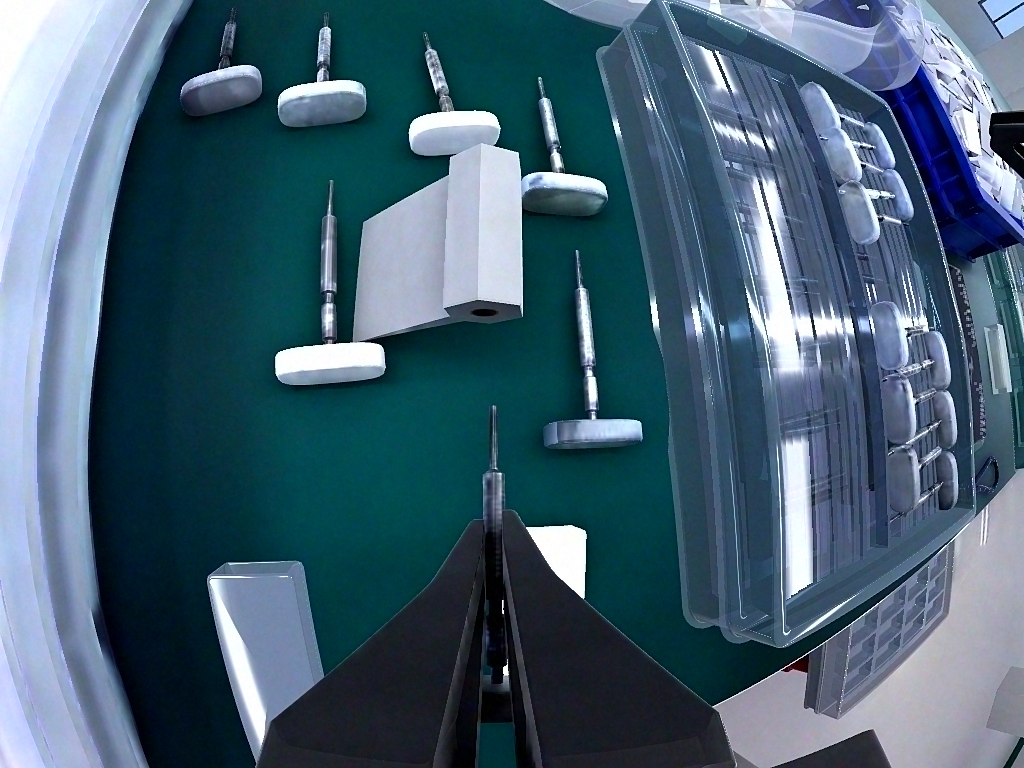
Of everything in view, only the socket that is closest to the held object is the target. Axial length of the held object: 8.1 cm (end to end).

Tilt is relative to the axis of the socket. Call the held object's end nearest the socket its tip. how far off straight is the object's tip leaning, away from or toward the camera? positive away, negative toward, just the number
+15°
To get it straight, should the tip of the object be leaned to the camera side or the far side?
Lean it 15° to the camera side.
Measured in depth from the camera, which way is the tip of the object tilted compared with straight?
Away from the camera
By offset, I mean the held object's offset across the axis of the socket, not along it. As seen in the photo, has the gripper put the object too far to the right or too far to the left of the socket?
It has put it too far to the right.
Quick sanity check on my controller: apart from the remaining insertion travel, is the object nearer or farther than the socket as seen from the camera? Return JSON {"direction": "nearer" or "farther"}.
{"direction": "farther"}
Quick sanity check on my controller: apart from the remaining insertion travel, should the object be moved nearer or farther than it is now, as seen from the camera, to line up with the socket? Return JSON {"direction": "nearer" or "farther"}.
{"direction": "nearer"}
